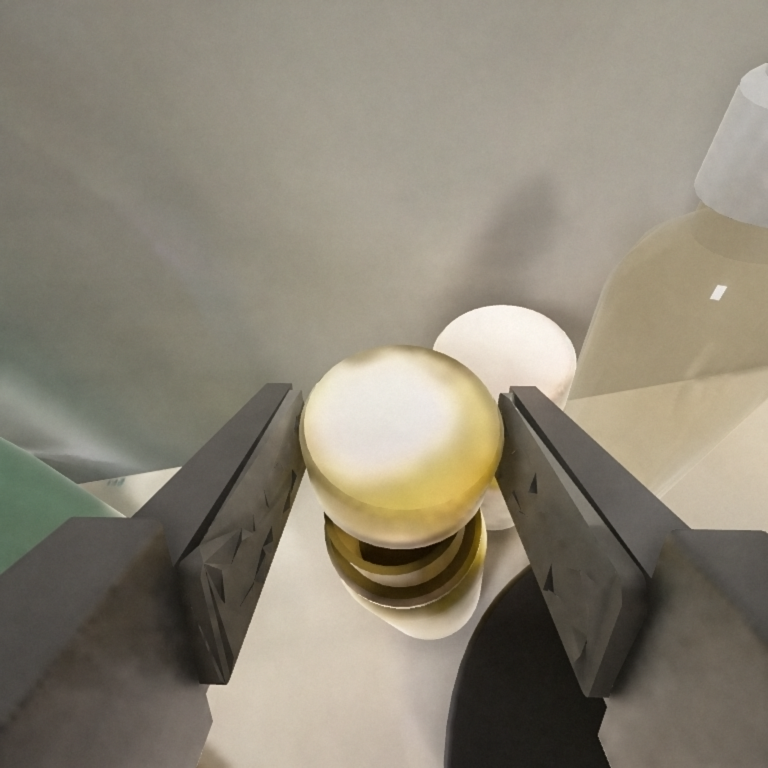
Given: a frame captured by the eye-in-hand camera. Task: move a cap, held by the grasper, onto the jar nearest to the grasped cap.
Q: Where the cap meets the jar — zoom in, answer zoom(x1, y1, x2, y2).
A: zoom(220, 350, 530, 660)
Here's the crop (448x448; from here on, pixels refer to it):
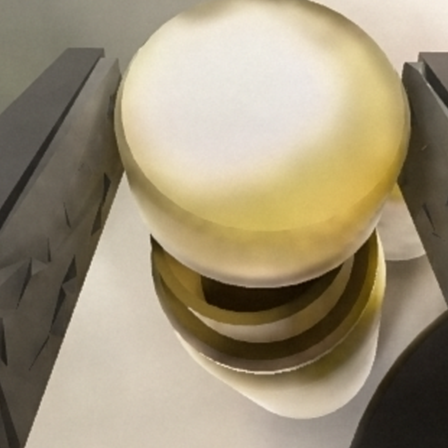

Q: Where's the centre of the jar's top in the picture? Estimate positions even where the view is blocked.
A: [248, 213]

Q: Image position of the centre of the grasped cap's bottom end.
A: [258, 157]

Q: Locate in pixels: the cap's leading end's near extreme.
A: [307, 284]

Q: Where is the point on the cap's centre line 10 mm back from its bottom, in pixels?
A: [261, 115]

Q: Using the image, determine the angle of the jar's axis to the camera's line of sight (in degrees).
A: 22

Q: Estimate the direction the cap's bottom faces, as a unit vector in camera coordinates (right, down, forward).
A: [0.00, 0.62, 0.79]

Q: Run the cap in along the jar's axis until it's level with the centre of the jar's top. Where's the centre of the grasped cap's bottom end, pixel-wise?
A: [264, 175]

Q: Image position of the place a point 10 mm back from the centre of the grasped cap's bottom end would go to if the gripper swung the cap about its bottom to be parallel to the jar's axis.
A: [246, 118]

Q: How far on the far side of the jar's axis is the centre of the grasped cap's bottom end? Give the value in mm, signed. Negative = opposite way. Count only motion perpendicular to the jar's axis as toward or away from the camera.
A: 4.0

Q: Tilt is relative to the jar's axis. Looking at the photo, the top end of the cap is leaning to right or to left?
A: right
